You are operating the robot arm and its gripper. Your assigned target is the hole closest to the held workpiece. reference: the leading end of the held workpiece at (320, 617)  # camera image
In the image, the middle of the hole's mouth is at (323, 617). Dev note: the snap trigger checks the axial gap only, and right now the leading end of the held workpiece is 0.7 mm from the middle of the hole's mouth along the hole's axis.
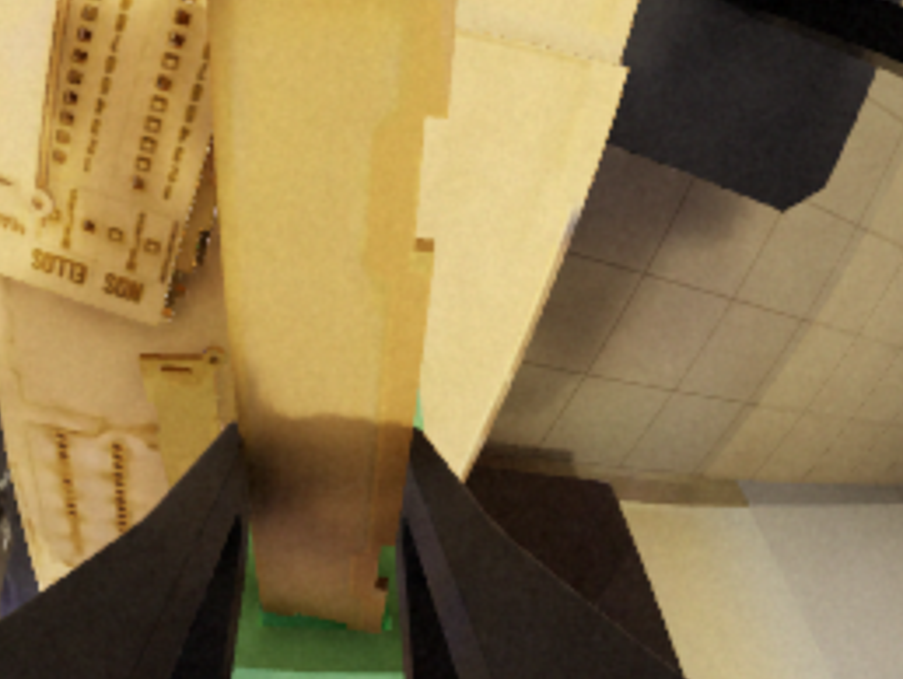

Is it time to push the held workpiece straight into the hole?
No. Turn the held workpiece 11 degrees counterclockwise, as seen from its back end. Then slide it straight in.

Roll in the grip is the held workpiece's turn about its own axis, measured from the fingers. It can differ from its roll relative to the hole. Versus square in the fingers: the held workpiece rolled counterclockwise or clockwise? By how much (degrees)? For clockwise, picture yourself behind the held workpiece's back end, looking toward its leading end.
Clockwise, 12 degrees
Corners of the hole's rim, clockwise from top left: (258, 603), (390, 607), (391, 629), (255, 625)
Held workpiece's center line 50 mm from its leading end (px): (322, 477)
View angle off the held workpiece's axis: 27 degrees
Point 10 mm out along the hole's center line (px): (323, 595)
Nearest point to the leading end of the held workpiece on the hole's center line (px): (323, 616)
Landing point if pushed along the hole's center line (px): (320, 618)
